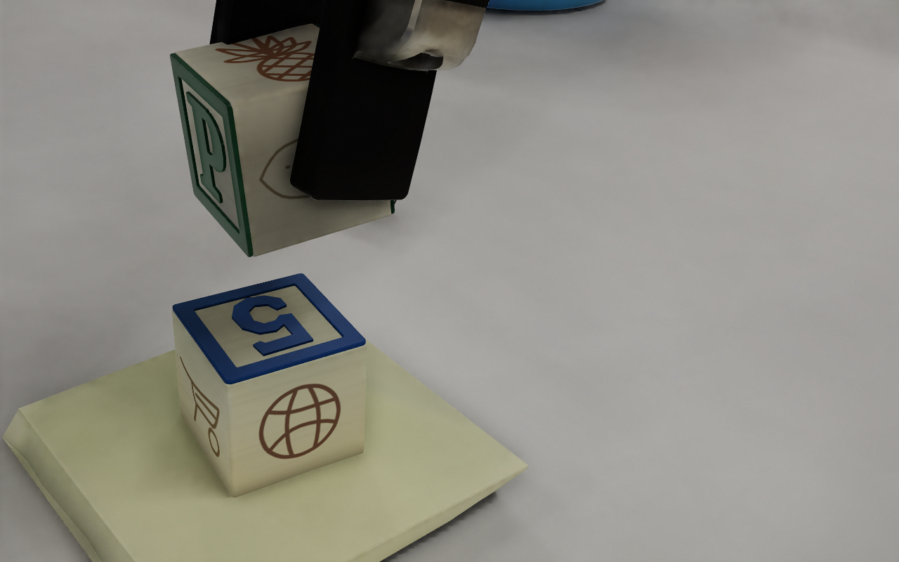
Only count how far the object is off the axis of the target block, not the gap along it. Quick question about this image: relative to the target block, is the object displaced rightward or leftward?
It's displaced rightward.
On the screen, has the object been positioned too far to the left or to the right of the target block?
It has been positioned too far to the right.
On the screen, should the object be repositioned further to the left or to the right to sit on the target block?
It should be repositioned further to the left.
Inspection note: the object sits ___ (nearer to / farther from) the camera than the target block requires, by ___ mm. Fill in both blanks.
Farther from, 5.9 mm
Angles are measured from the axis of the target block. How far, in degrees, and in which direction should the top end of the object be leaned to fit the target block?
5.1° to the right
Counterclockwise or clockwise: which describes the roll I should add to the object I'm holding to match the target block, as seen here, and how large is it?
Counterclockwise, 1.6°.
